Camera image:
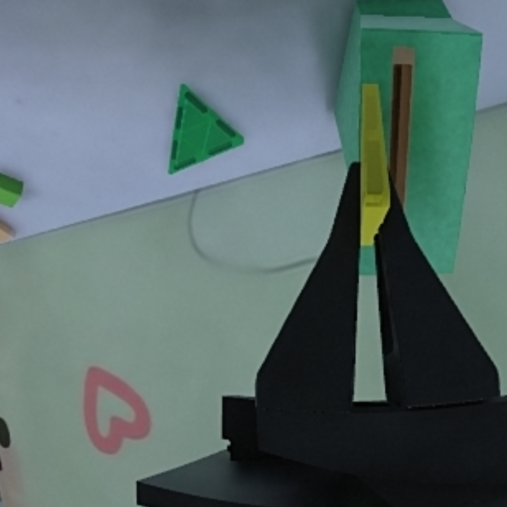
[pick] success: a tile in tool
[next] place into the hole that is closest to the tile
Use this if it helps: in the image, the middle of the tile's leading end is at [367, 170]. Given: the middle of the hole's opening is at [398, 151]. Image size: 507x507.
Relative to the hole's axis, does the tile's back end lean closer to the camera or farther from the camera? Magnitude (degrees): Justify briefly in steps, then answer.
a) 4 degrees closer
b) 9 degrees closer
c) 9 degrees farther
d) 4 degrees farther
Leading end at [367, 170]
50 mm back along its center line: [370, 258]
If it were straight, that would be at [371, 249]
The difference has a component of 8.4 px farther from the camera
At about 2.75 px/mm, that's 8.4 / 2.75 = 3.1 mm
Its back end leans asin(3.1 / 50) = 4° that way, so its leading end points closer to the camera
=> d
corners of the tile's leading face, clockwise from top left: [362, 83], [378, 83], [372, 241], [359, 241]
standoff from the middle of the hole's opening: 12.3 mm
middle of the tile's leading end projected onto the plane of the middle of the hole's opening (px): [367, 157]
